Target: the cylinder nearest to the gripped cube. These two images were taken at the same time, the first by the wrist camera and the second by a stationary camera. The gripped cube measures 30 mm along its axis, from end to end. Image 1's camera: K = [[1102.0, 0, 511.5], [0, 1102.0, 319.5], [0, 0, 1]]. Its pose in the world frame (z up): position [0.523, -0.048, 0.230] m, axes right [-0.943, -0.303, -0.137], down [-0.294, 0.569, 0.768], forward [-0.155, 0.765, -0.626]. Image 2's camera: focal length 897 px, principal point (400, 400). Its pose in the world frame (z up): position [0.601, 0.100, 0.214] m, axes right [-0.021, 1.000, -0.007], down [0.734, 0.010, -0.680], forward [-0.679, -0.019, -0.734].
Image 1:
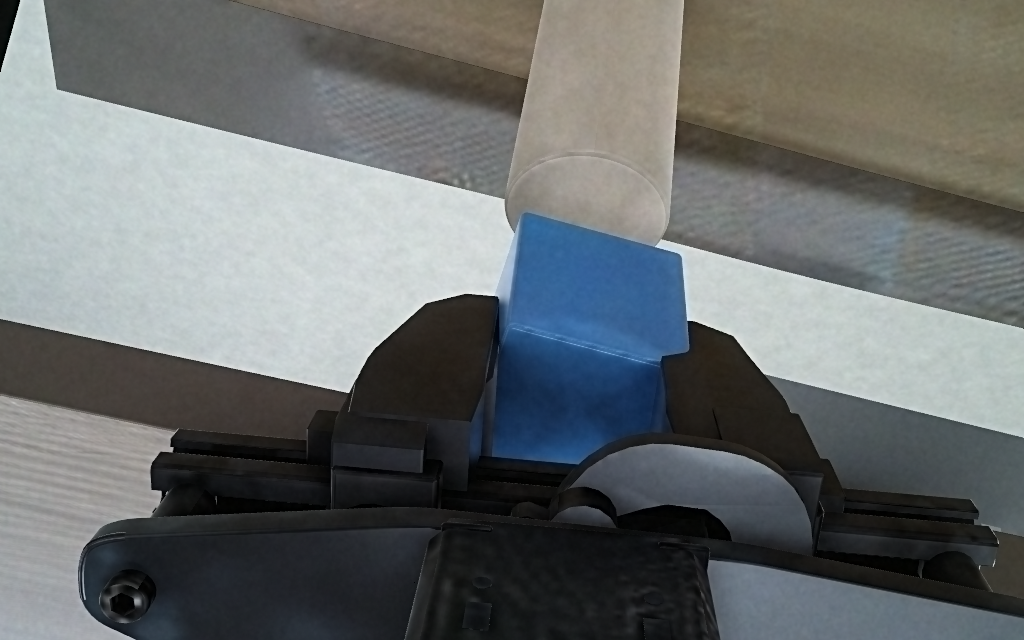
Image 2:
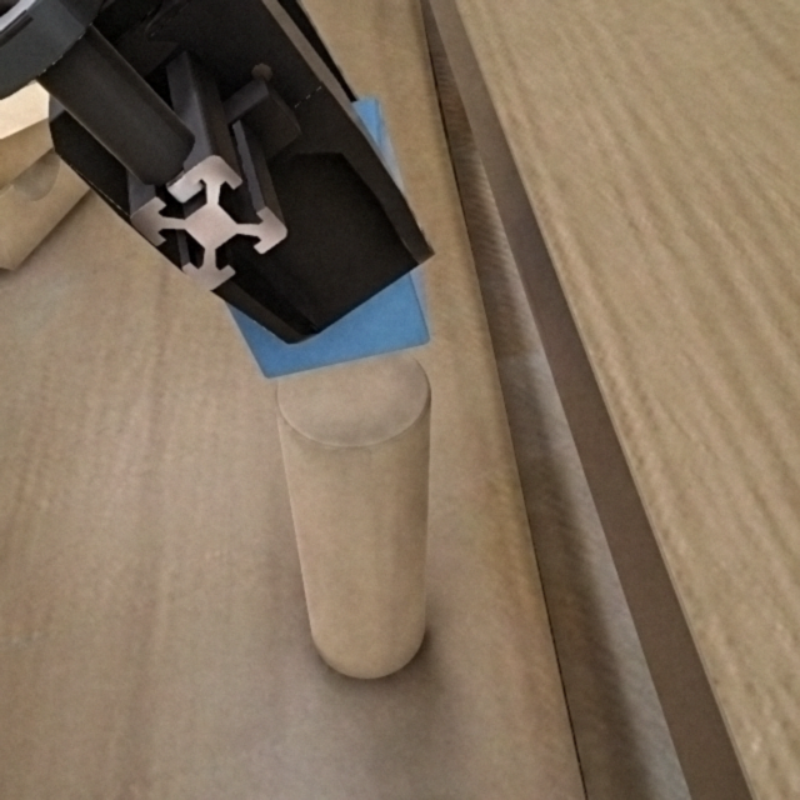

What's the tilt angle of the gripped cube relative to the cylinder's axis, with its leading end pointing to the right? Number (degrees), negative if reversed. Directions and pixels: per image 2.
14
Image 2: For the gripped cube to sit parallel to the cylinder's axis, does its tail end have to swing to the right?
yes
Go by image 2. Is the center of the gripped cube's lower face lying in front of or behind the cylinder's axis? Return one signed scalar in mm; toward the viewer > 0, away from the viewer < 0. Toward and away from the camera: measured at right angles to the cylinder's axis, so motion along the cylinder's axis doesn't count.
-0.5
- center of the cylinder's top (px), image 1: (585, 216)
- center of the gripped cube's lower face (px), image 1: (577, 299)
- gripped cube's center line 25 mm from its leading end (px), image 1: (572, 397)
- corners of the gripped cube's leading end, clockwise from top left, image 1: (522, 208), (684, 252), (626, 380), (478, 341)
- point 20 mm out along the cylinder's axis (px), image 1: (574, 301)
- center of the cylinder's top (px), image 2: (352, 388)
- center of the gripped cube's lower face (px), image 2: (346, 308)
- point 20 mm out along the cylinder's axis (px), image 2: (347, 308)
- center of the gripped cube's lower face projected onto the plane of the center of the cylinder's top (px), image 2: (351, 386)
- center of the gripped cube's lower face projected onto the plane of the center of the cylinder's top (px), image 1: (588, 216)
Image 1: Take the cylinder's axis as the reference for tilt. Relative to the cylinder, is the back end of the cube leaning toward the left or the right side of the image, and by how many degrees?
Toward the right side, 3 degrees
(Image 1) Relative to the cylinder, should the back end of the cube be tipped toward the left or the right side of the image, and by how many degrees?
Toward the left side, 3 degrees
